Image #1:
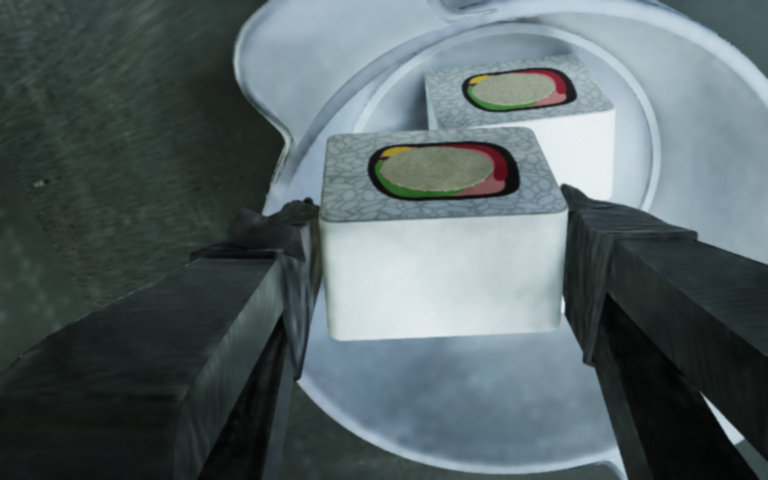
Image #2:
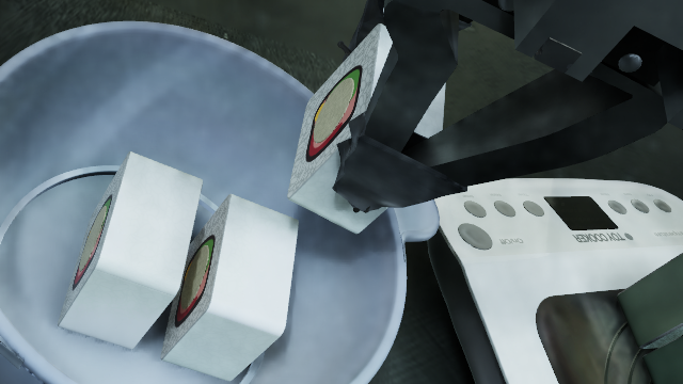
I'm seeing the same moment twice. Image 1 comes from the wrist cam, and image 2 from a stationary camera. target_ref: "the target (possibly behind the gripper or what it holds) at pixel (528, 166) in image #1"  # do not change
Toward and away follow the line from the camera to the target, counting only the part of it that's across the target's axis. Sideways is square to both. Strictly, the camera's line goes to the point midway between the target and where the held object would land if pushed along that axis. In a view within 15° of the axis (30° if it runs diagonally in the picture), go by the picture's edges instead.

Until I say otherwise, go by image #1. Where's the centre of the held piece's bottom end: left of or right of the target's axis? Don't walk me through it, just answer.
Left
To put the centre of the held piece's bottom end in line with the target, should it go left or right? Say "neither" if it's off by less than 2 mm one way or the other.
Right
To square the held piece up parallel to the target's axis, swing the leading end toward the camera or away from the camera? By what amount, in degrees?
4° toward
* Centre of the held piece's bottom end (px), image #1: x=426, y=193
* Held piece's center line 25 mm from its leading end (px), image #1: x=435, y=249
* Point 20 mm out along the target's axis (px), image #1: x=548, y=212
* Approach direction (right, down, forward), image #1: [-0.05, -0.52, 0.85]
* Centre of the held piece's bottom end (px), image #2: x=268, y=183
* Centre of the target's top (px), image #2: x=258, y=257
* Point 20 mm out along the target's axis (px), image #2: x=291, y=221
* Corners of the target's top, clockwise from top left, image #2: x=230, y=191, x=300, y=217, x=287, y=328, x=210, y=303
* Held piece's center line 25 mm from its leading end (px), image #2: x=315, y=133
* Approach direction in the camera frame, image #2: [-0.49, 0.51, 0.71]
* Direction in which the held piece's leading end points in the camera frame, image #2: [-0.54, 0.51, 0.67]
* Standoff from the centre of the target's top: 4 mm
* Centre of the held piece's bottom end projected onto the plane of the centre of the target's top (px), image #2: x=263, y=190
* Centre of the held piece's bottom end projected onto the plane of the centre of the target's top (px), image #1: x=424, y=185
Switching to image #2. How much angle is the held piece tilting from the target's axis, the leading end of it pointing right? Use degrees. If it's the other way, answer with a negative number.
-3
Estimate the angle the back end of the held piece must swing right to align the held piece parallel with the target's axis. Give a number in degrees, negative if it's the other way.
-3
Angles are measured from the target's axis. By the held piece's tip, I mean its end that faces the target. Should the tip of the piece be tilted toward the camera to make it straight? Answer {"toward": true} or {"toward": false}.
{"toward": false}
